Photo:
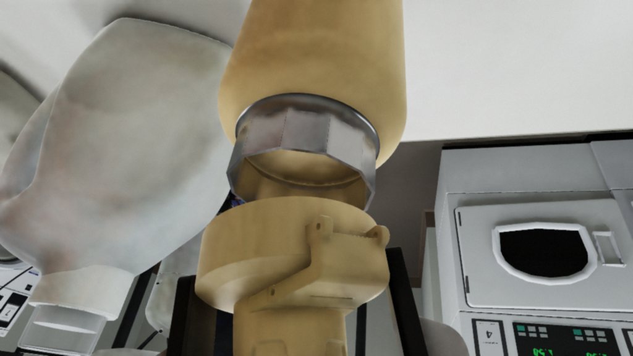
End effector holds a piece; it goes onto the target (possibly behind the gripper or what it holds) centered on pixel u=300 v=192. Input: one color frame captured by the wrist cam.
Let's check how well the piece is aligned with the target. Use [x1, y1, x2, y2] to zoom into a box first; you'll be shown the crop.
[80, 6, 430, 356]
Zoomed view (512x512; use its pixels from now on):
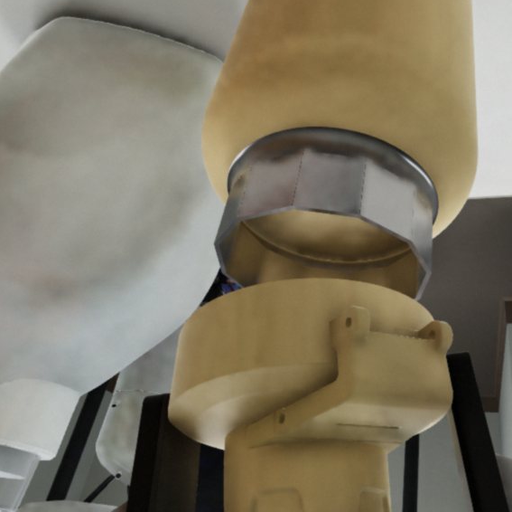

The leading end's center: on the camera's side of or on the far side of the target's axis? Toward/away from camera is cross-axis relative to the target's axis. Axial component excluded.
far side

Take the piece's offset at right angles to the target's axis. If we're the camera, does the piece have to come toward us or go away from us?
toward us
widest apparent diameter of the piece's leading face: 258 px
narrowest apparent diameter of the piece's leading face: 114 px
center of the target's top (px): [322, 273]
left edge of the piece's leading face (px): [179, 346]
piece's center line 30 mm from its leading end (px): [312, 462]
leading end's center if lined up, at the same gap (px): [311, 342]
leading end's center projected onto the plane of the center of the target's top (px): [321, 277]
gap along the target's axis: 21.6 mm

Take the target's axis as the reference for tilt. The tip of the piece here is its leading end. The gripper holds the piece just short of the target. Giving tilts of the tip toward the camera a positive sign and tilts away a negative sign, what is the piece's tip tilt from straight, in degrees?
-4°

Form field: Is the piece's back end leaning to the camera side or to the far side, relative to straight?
The back end leans 4° to the camera side.
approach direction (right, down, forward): [0.11, -0.84, 0.53]

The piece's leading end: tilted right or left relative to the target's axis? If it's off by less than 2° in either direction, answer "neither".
left

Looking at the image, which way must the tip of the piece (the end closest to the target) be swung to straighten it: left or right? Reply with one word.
right
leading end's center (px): [310, 346]
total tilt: 10°
